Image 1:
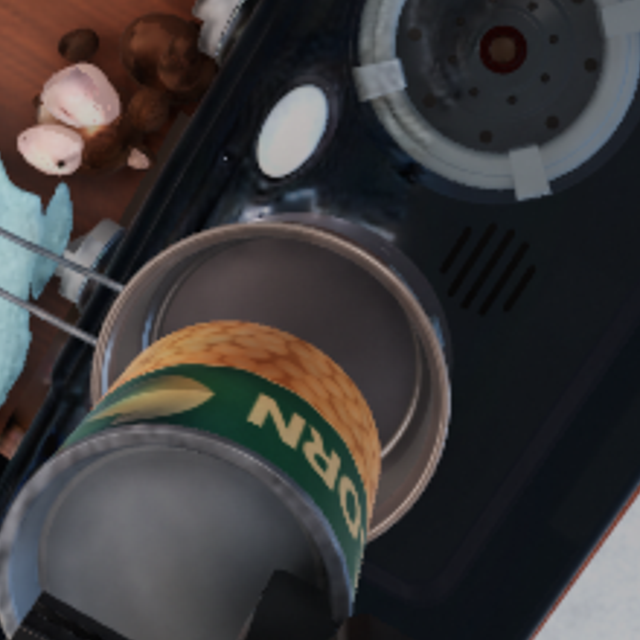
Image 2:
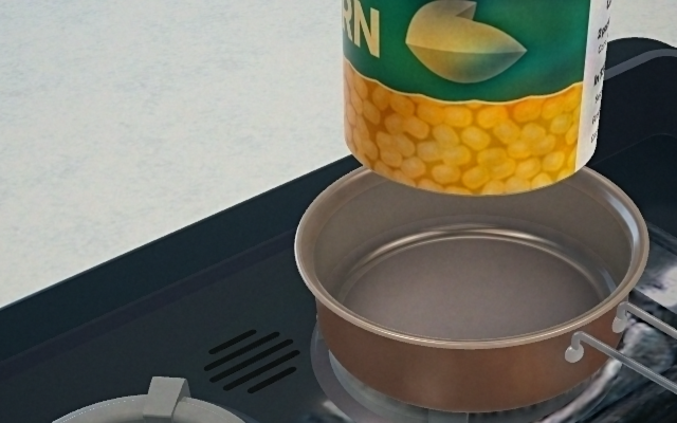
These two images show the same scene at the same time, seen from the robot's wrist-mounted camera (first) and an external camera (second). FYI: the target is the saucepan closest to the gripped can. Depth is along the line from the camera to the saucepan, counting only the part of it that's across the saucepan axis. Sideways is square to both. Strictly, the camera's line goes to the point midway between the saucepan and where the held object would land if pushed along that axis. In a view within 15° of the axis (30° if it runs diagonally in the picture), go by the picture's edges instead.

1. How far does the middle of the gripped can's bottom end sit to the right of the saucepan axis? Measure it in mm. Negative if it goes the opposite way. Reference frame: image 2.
0.4

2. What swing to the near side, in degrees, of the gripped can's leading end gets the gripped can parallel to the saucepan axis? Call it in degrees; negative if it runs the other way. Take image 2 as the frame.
-3

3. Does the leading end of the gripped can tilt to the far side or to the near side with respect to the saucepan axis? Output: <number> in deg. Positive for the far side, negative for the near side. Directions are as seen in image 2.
-3

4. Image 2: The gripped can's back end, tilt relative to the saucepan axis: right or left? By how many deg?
3 degrees right

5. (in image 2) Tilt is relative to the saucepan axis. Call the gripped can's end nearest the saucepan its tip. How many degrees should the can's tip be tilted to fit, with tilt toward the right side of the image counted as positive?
3°
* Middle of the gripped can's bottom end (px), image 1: (241, 451)
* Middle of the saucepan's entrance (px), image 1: (268, 401)
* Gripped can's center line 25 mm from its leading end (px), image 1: (213, 508)
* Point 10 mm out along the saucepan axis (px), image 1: (260, 415)
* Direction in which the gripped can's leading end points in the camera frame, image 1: [0.10, -0.24, 0.97]
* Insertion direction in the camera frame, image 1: [0.07, -0.17, 0.98]
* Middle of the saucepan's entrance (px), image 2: (470, 233)
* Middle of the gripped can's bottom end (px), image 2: (469, 134)
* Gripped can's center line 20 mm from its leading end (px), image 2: (472, 64)
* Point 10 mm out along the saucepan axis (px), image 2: (469, 203)
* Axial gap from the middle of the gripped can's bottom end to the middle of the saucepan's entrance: 31.9 mm
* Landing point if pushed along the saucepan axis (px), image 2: (471, 233)
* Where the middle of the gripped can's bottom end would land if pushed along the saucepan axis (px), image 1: (266, 401)

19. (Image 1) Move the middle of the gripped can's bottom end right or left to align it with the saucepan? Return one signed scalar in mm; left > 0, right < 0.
-0.3
